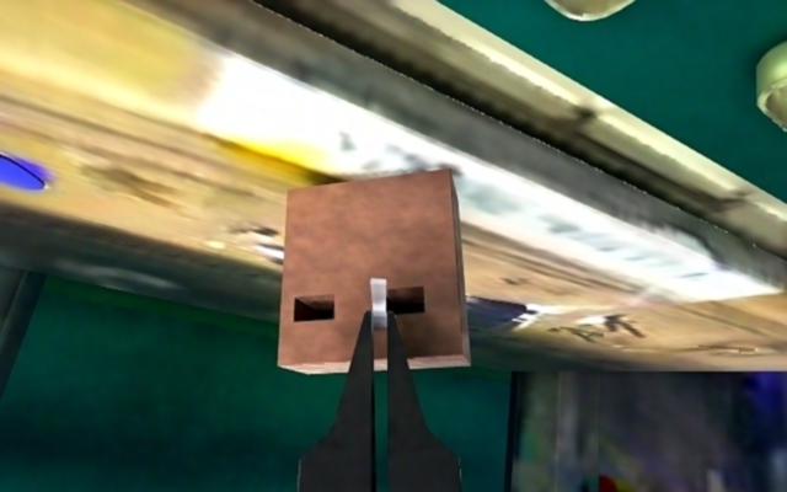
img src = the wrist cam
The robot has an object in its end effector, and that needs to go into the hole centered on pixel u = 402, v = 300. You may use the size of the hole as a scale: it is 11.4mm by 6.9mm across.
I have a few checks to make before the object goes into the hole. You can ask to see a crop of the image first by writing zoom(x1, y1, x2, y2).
zoom(300, 230, 470, 400)
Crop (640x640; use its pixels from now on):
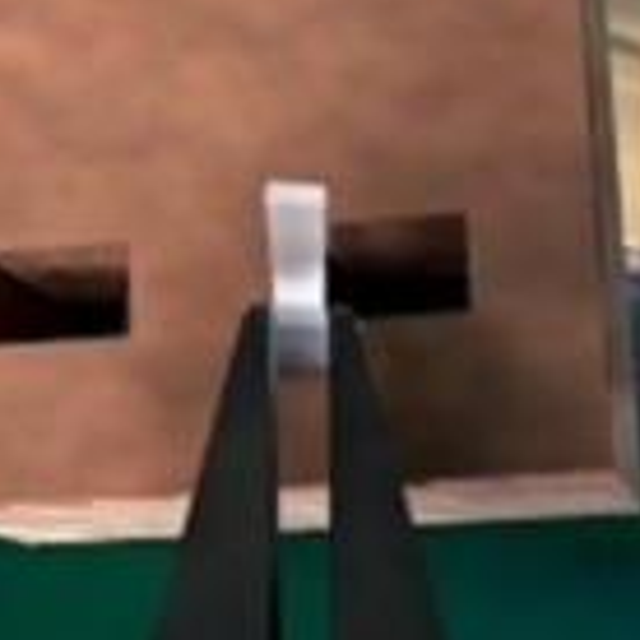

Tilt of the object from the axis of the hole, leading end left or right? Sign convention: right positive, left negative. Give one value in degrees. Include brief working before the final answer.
Leading end at [302, 362]
20 mm back along its center line: [297, 258]
If it were straight, that would be at [213, 293]
The difference has a component of 79.9 px right
At about 17.47 px/mm, that's 79.9 / 17.47 = 4.6 mm
Its tail end leans asin(4.6 / 20) = 13° that way, so its leading end points left
Answer: -13

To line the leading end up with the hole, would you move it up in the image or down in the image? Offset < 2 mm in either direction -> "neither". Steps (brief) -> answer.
Leading end at [302, 362], hole at [385, 267]
Gap along the axis ≈ 4.4 mm
Pushed straight in, it lands at [318, 375]
Its miss has a component of 104.7 px down in the image
Scale that way ≈ 14.6 px/mm
Offset = 104.7 / 14.6 = 7.2 mm
Answer: up

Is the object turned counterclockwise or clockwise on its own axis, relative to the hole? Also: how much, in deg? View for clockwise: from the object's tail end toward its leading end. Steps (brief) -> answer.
Across its leading end, its midline runs from [248, 359] to [356, 366]
Matched to the hole, that would run from [248, 363] to [356, 362]
So it's rolled about 5° clockwise
Answer: clockwise, 5°

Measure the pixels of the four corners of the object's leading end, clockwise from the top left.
[250, 340], [357, 347], [354, 385], [247, 377]

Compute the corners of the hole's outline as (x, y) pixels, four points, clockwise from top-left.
[304, 225], [465, 211], [470, 310], [305, 322]

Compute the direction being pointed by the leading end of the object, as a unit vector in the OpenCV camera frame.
[-0.01, 0.43, 0.90]
